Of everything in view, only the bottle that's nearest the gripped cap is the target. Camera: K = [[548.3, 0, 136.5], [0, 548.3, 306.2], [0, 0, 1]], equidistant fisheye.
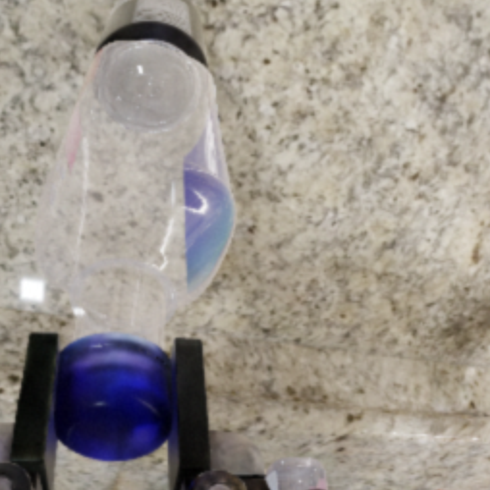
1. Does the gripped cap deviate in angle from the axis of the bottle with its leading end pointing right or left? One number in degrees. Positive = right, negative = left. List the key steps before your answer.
Leading end at [113, 370]
20 mm back along its center line: [111, 437]
If it were straight, that would be at [106, 437]
The difference has a component of 4.6 px right
At about 4.22 px/mm, that's 4.6 / 4.22 = 1.1 mm
Its tail end leans asin(1.1 / 20) = 3° that way, so its leading end points left
Final answer: -3
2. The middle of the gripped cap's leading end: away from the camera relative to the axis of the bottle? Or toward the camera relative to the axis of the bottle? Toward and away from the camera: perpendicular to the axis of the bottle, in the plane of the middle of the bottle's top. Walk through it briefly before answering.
Leading end at [113, 370], bottle at [117, 354]
Gap along the axis ≈ 7.2 mm
Pushed straight on, it lands at [115, 349]
Its miss has a component of 4.9 px toward the camera
Scale that way ≈ 2.36 px/mm
Offset = 4.9 / 2.36 = 2.1 mm
Final answer: toward
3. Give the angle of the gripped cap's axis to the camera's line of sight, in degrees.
52°
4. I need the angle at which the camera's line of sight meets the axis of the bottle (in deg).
51°
